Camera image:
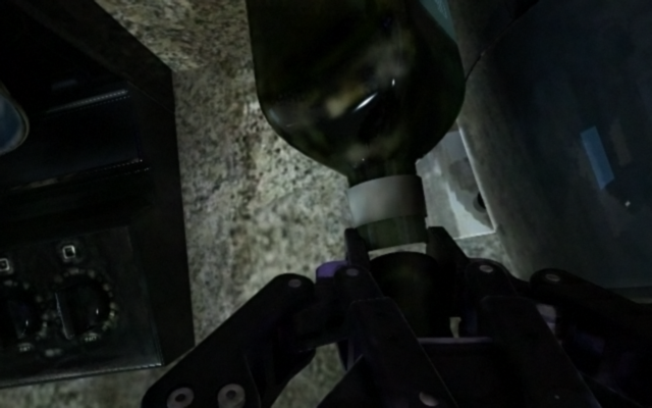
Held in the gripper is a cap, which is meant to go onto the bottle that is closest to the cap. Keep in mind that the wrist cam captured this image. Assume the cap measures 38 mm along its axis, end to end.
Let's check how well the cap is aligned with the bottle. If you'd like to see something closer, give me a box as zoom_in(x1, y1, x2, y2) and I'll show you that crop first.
zoom_in(340, 220, 470, 350)
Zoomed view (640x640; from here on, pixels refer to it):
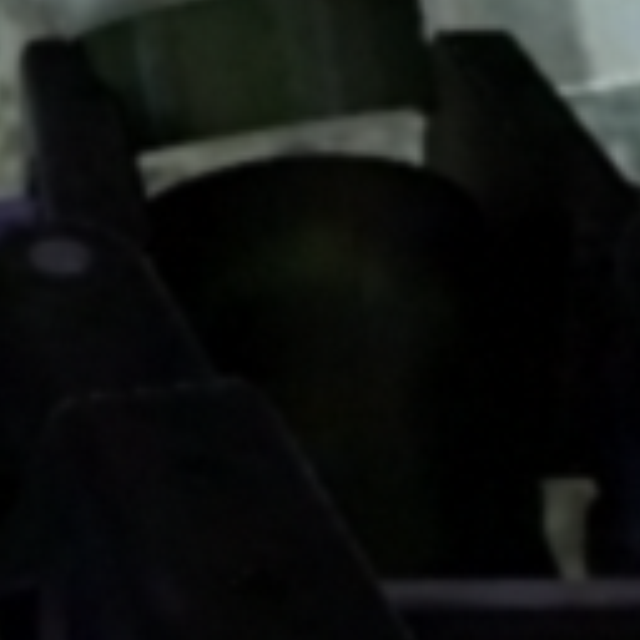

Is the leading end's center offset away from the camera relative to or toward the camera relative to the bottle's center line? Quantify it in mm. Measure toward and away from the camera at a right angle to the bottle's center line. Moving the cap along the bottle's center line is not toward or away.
Can't tell exactly from this view: probably between 13.0 mm toward and 18.0 mm away. I'd look again from closer, or from another side.

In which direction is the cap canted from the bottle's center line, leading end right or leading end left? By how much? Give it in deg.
2 degrees right

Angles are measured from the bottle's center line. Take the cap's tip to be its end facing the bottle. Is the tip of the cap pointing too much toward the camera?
No

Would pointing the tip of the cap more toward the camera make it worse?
No
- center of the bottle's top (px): (272, 138)
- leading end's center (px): (292, 250)
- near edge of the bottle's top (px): (271, 128)
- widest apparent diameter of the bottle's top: 339 px
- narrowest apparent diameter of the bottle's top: 19 px
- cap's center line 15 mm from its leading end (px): (318, 426)
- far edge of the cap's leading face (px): (304, 331)
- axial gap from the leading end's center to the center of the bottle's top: 9.1 mm
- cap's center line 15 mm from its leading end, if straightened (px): (329, 439)
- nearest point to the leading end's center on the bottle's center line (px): (294, 249)
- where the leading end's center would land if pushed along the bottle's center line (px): (270, 139)
